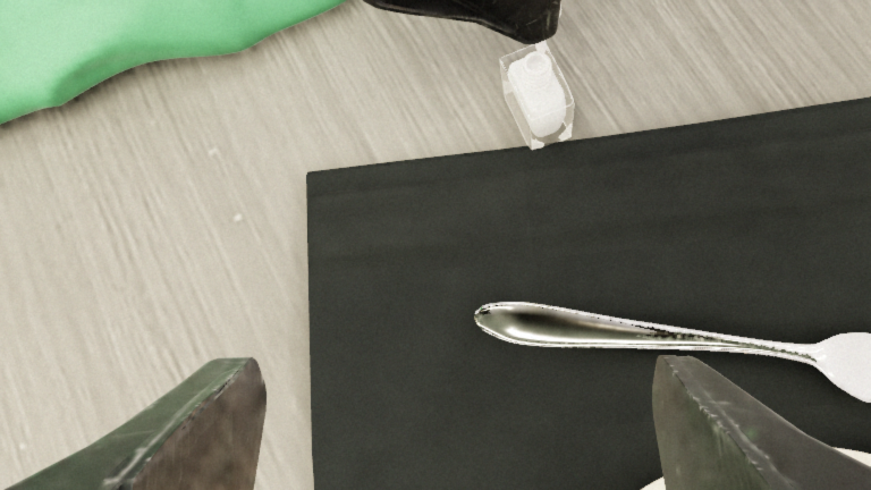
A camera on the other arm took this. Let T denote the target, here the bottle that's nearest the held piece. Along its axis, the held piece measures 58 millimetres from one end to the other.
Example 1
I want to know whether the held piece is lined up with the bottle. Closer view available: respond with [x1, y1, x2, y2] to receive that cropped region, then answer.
[480, 0, 600, 120]
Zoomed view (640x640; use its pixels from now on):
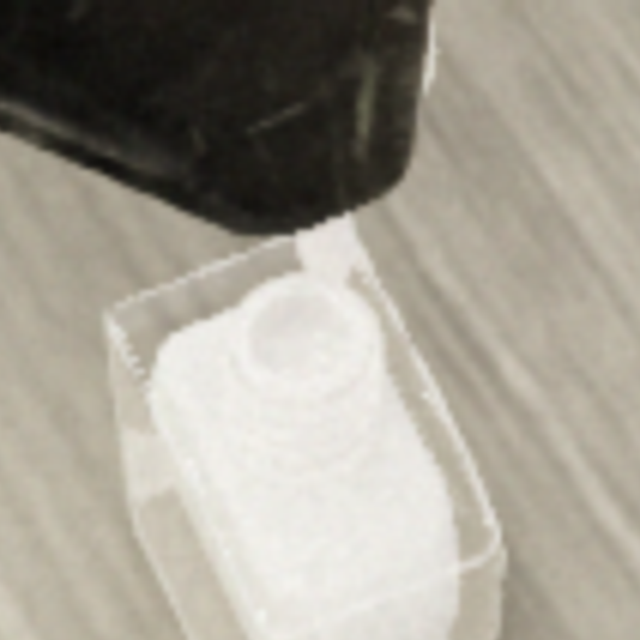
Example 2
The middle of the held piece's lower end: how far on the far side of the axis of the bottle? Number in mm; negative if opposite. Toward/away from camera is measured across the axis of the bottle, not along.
+0.1
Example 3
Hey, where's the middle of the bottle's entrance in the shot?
(300, 333)
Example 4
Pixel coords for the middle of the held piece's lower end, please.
(327, 278)
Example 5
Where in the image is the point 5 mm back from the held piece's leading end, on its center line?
(325, 240)
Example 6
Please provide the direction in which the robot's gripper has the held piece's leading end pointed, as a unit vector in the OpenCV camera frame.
[0.13, 0.35, 0.93]
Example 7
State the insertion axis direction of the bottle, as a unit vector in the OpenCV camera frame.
[0.11, 0.34, 0.93]
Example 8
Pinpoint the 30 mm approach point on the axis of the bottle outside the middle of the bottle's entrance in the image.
(296, 100)
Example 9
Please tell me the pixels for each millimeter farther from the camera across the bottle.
12.1
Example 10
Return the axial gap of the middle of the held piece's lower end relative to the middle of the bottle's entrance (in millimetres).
7.2 mm
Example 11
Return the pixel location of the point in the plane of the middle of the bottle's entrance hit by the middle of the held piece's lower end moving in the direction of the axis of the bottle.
(328, 331)
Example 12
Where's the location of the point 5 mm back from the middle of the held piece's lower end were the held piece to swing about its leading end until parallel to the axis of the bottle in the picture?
(327, 241)
